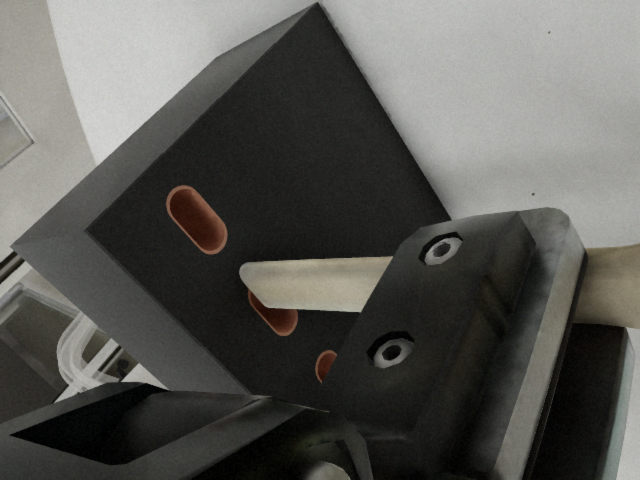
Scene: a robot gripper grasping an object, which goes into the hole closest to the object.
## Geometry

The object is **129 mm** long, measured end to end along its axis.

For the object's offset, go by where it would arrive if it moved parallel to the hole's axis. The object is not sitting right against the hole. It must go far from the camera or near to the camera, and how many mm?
Far from the camera, by 5.2 mm.
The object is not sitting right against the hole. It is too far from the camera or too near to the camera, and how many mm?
Too near to the camera, by 5.2 mm.
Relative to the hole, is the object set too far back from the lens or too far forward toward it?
Too far forward toward the lens, 5.2 mm.
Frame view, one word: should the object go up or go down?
down
